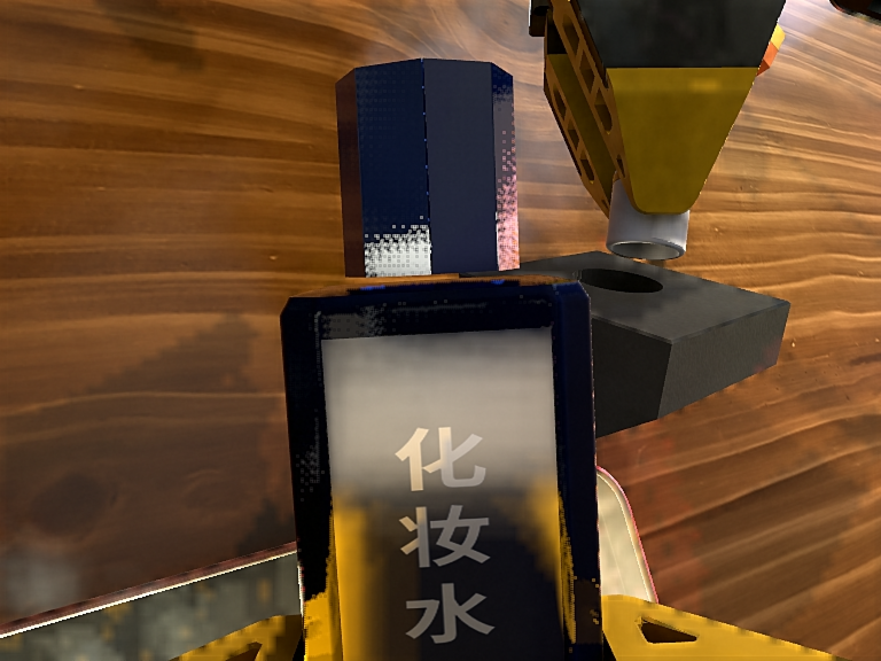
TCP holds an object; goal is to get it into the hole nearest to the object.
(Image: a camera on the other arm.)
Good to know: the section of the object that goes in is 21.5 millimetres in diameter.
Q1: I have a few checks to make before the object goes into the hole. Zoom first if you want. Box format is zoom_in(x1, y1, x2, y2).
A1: zoom_in(560, 160, 830, 430)
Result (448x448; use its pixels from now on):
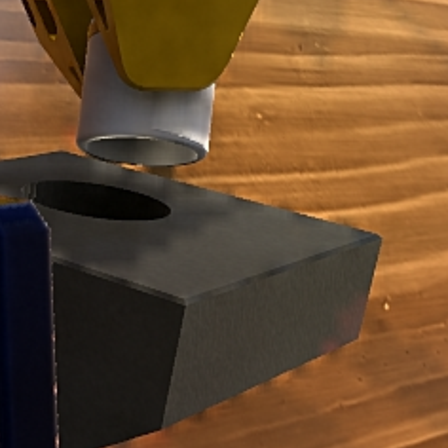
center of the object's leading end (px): (140, 151)
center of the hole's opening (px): (95, 199)
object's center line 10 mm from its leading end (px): (147, 94)
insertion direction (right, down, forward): [-0.10, 0.95, 0.31]
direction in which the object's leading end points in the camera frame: [-0.14, 0.98, -0.12]
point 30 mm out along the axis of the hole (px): (125, 24)
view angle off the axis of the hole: 77 deg
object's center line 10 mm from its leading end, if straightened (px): (151, 92)
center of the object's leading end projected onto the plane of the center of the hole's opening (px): (130, 206)
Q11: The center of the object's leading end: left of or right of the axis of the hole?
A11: right
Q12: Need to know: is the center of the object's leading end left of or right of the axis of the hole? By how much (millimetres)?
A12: 6.0 mm right
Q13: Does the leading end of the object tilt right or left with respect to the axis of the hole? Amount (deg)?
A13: 3 deg right
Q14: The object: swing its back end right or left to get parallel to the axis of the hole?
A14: right
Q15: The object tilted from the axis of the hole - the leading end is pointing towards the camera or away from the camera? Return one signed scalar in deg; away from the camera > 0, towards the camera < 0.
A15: -25
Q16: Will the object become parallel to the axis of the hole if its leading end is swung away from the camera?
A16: yes
